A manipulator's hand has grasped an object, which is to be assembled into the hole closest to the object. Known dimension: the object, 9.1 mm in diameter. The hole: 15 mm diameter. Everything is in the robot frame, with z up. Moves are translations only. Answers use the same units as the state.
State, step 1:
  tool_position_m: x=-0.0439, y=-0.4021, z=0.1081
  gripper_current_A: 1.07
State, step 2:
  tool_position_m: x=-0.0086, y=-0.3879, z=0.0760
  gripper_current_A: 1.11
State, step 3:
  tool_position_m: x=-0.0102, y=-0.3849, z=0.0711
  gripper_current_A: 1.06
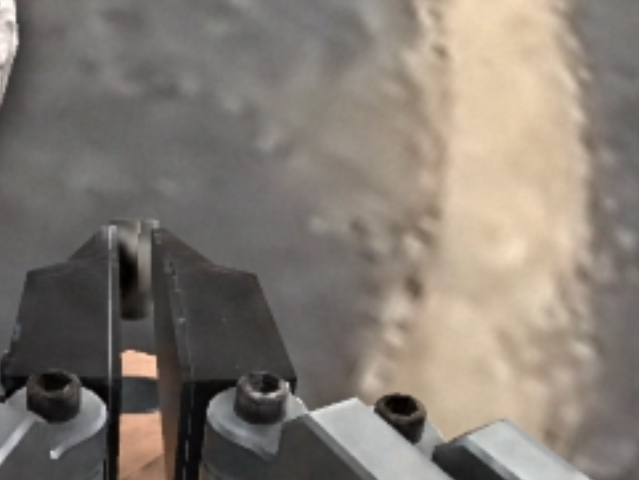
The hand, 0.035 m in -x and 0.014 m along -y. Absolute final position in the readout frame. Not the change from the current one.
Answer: x=-0.0452, y=-0.3989, z=0.0711
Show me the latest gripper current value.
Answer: 1.06 A
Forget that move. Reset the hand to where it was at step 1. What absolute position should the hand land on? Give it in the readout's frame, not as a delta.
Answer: x=-0.0439, y=-0.4021, z=0.1081
